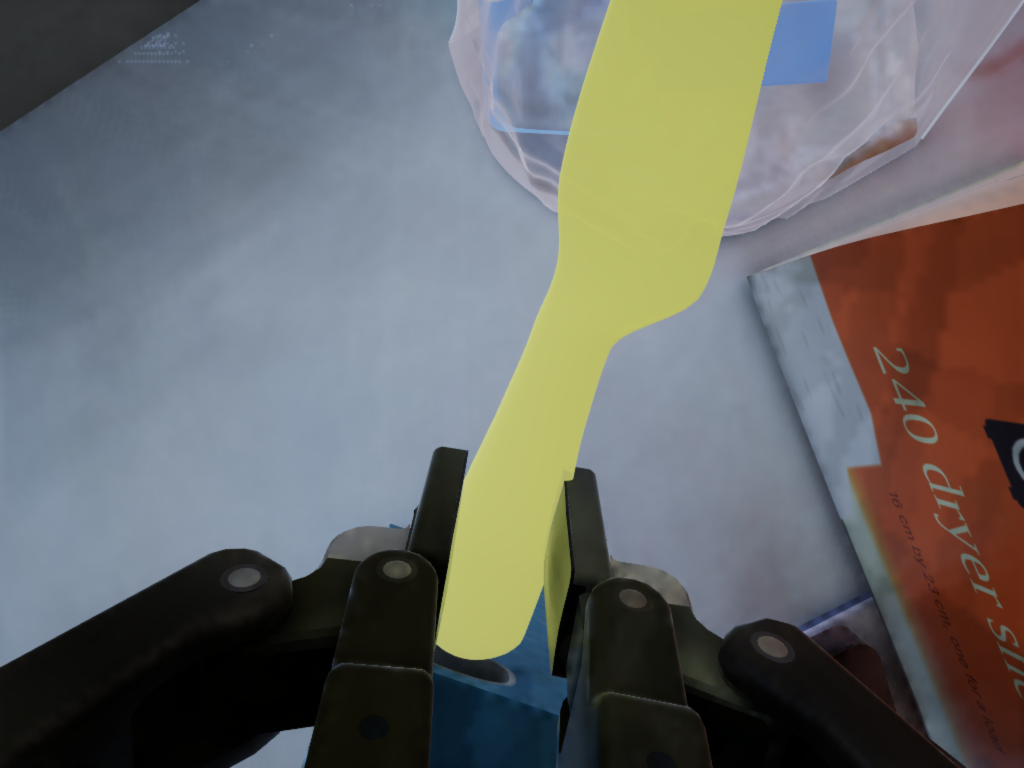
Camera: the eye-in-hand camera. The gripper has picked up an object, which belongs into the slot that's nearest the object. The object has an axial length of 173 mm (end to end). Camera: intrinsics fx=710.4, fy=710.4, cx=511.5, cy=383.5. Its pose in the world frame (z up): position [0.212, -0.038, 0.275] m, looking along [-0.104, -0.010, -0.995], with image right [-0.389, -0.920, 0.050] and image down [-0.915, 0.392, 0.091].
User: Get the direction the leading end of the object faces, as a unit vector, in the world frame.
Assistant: [-0.69, 0.55, -0.46]
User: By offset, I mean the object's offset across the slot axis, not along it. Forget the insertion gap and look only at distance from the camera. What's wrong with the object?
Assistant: Too close to the camera.
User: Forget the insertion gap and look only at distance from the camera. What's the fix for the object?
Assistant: Move it away from the camera.
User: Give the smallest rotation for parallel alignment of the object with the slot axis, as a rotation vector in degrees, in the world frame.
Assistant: [19, 19, -6]
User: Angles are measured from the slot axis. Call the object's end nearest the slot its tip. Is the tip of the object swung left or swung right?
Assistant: It's swung right.
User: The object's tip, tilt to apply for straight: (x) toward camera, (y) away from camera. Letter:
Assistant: x
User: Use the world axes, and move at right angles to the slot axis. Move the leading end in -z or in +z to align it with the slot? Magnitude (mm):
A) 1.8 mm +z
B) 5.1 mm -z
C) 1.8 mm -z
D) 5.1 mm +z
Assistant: C
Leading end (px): (463,654)
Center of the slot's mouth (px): (452,656)
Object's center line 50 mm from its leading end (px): (521,498)
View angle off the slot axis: 65°
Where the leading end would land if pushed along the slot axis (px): (460,663)
